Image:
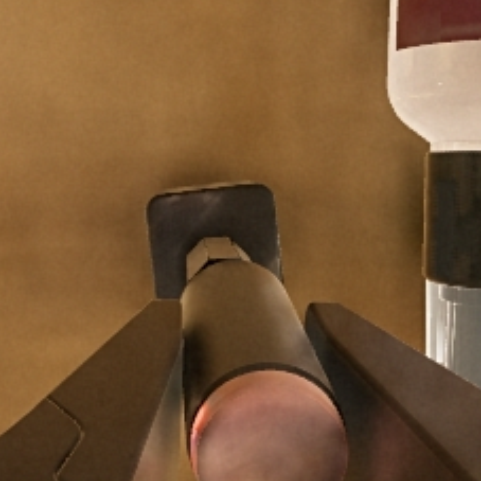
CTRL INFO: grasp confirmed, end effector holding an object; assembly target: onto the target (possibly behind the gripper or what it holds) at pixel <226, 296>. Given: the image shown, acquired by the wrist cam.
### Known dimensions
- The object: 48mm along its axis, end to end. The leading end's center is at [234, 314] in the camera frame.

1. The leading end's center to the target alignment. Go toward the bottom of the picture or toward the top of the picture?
up
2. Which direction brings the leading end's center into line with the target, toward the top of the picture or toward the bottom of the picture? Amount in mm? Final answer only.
up, 2.1 mm
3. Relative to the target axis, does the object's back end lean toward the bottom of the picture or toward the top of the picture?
down
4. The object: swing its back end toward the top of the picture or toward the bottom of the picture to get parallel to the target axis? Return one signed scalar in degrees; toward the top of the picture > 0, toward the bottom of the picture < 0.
7
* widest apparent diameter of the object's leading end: 113 px
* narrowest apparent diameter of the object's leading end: 107 px
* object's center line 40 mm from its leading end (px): [263, 428]
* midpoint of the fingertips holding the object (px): [231, 337]
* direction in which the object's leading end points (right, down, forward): [-0.02, -0.22, 0.97]
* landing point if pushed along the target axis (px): [232, 309]
